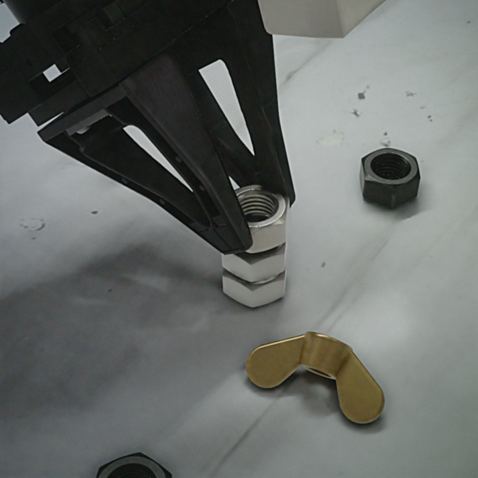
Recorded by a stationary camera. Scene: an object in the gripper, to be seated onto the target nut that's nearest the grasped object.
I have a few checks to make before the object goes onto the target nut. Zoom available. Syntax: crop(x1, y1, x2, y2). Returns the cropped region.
crop(160, 170, 300, 310)
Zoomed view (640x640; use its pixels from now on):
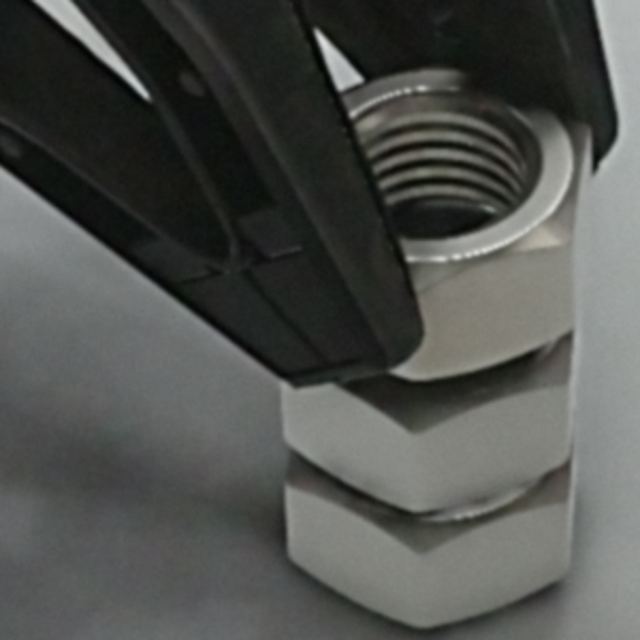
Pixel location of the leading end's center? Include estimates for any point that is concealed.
(440, 272)
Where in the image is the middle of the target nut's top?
(434, 299)
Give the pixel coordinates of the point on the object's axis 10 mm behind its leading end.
(433, 181)
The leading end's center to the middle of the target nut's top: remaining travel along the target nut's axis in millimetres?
3.3 mm
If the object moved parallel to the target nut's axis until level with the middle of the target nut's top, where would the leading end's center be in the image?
(440, 300)
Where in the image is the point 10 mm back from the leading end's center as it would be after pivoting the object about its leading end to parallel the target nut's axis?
(439, 183)
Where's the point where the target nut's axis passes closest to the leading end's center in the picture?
(434, 271)
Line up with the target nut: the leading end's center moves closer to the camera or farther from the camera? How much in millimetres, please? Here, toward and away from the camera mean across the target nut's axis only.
0.1 mm farther
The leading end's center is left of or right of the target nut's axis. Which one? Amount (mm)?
0.4 mm right
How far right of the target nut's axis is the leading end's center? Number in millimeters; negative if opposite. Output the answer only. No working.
0.4
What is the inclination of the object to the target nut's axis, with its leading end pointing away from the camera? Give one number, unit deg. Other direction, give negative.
-1
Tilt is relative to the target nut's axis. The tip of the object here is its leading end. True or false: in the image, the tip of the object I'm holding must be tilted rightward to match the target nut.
False
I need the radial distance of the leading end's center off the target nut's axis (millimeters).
0.5
